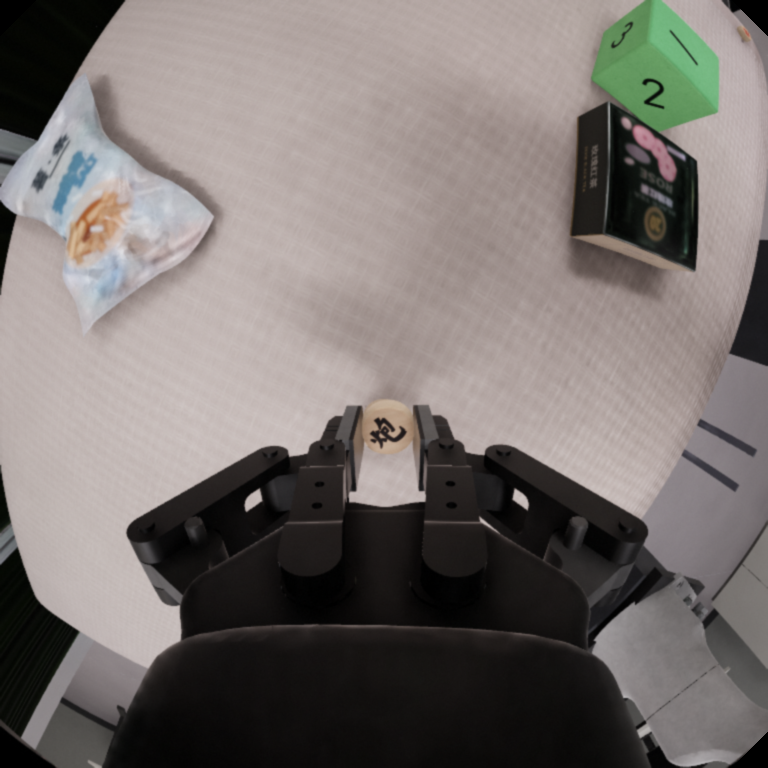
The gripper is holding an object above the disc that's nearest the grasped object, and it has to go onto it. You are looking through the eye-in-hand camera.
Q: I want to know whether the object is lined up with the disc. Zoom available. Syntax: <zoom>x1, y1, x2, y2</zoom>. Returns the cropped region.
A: <zoom>310, 330, 450, 470</zoom>
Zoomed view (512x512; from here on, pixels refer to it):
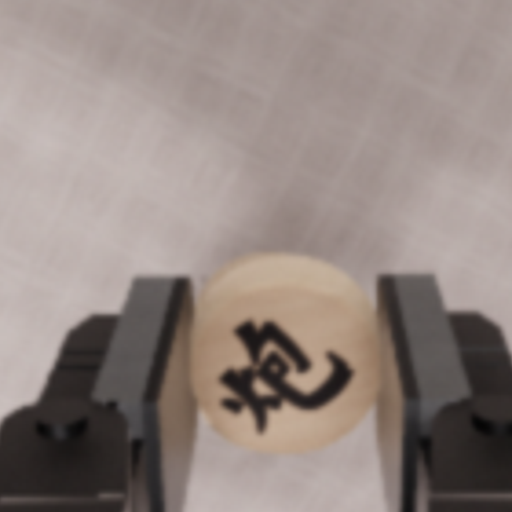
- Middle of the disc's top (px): [276, 383]
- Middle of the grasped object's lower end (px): [286, 337]
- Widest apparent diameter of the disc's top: 164 px
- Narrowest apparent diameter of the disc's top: 146 px
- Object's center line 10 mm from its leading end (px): [286, 370]
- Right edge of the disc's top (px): [356, 365]
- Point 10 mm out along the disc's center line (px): [282, 414]
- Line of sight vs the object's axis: 23°
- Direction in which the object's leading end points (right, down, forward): [0.02, -0.30, 0.95]
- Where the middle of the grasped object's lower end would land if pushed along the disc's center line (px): [276, 296]
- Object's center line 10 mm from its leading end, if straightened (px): [294, 369]
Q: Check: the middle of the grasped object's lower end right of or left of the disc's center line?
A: Right
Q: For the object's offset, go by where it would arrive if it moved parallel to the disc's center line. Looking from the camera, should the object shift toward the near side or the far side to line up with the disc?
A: Far side
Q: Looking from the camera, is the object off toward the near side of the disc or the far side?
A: Near side
